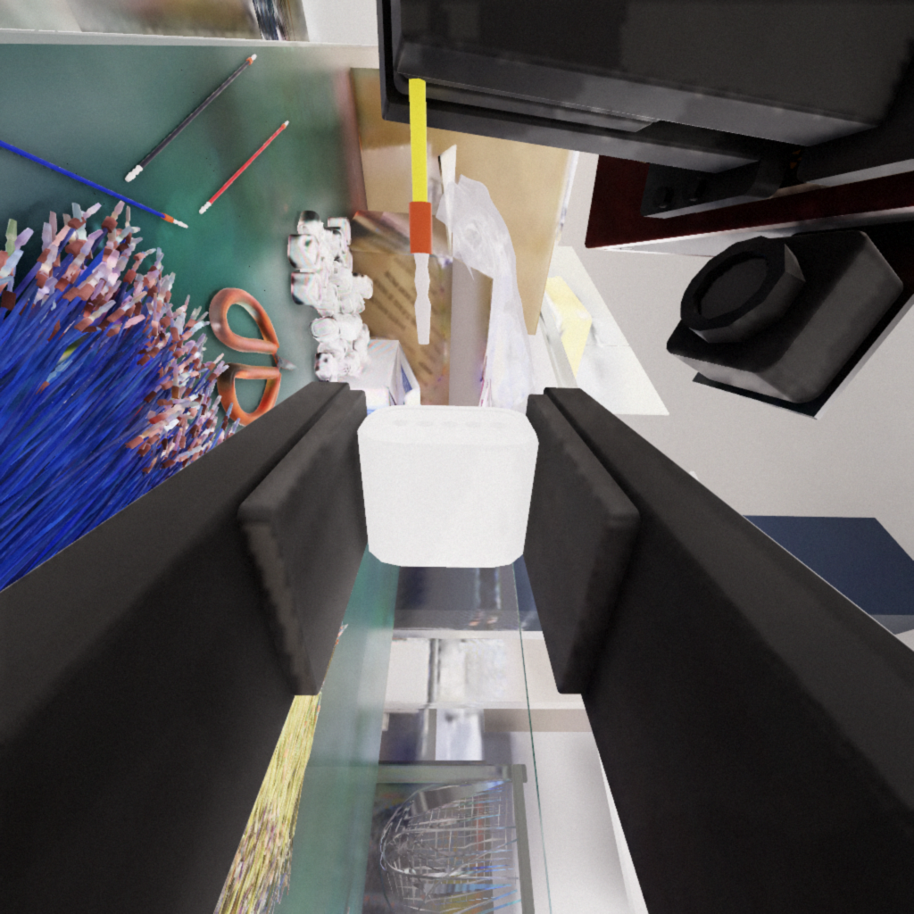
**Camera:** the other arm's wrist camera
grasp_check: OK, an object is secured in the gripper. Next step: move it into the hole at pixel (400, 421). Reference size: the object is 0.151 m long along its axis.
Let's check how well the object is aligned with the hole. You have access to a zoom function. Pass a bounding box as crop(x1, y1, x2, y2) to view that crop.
crop(230, 160, 570, 500)
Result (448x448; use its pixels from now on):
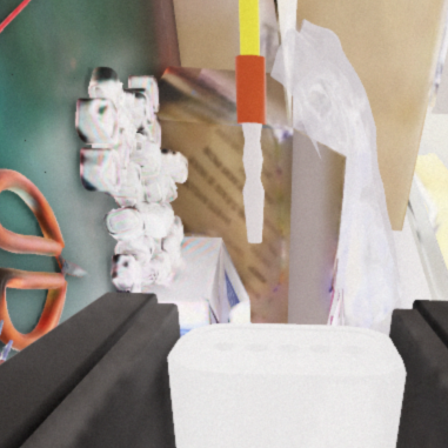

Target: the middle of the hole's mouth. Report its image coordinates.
[224, 344]

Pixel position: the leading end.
[254, 242]

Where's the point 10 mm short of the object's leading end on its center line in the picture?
[252, 144]

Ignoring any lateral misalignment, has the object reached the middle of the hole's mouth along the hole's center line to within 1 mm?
No

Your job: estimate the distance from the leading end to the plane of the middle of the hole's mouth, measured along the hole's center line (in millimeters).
12.6

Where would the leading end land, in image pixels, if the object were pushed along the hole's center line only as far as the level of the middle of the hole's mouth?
[255, 344]

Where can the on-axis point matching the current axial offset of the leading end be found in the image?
[220, 241]

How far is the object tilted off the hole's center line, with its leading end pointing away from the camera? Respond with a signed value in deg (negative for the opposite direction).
0
